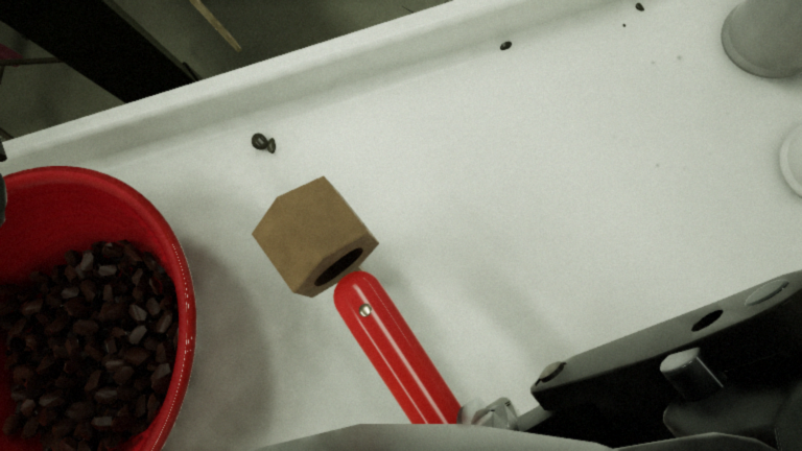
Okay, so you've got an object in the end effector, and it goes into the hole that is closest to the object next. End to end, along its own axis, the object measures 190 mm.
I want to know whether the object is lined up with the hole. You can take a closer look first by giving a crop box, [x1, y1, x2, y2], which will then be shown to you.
[250, 200, 470, 420]
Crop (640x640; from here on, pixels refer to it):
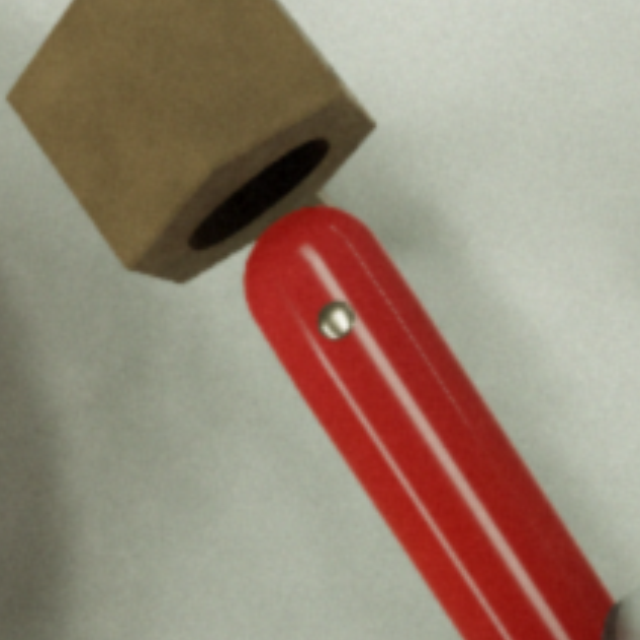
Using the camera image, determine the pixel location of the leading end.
(280, 223)
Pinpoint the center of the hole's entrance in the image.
(260, 194)
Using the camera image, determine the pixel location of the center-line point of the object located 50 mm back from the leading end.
(511, 579)
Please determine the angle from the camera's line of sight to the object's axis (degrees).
65°
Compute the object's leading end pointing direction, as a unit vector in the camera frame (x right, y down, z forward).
[-0.55, -0.71, 0.44]
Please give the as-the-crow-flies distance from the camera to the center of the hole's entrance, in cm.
17.6 cm
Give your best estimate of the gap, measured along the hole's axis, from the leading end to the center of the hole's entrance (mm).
4 mm
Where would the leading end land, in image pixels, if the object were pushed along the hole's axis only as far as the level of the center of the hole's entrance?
(261, 198)
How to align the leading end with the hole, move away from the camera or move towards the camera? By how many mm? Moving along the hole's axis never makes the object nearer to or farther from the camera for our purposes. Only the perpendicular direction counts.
towards, 2 mm
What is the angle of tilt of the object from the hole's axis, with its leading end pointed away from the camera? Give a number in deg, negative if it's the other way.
10
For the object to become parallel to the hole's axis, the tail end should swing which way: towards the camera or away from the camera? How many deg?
away, 10°
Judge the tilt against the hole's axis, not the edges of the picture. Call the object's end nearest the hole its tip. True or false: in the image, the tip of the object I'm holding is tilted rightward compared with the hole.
True
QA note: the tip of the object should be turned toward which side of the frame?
Left
